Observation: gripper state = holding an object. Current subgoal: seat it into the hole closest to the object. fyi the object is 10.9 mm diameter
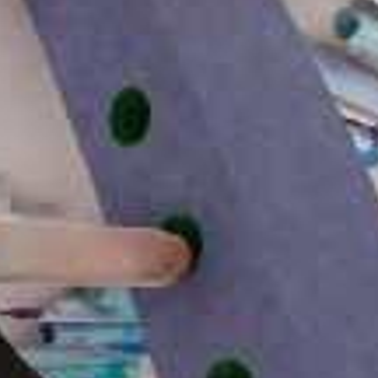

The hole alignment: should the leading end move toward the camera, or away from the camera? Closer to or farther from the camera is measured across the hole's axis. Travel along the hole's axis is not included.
away

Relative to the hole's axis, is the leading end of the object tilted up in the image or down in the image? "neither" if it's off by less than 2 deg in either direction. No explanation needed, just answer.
neither

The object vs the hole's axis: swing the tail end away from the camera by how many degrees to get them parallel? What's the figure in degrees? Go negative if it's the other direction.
-1.5

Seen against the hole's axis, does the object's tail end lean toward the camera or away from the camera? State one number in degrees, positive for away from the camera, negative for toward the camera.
1.5

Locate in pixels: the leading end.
(174, 258)

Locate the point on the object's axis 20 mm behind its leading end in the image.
(98, 255)

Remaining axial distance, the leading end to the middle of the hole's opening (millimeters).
3 mm

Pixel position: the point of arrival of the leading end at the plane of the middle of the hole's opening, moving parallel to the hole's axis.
(183, 259)

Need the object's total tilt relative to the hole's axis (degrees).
1.5
